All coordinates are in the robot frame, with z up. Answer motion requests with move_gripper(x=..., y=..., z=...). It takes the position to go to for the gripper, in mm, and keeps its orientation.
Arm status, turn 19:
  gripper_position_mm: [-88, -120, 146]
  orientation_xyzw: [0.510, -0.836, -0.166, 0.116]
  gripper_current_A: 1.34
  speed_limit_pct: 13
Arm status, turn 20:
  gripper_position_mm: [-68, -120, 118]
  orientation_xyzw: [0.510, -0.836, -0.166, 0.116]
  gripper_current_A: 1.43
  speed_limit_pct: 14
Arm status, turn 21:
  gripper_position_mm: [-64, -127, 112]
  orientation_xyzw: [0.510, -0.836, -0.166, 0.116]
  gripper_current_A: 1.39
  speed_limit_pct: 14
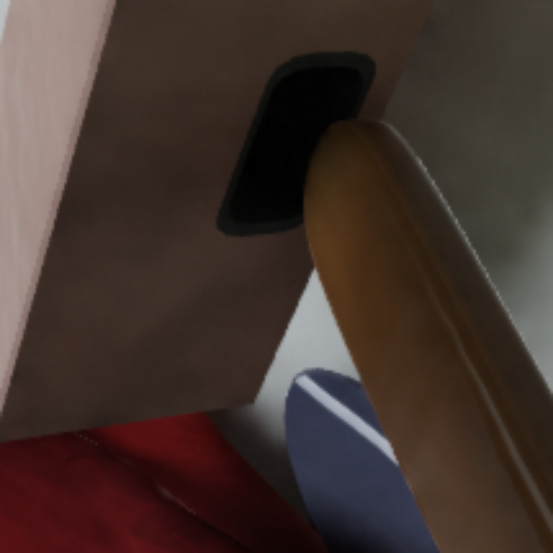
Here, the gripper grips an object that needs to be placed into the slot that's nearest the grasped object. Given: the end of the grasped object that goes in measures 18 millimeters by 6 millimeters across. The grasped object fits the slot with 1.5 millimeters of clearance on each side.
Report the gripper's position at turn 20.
[-68, -120, 118]
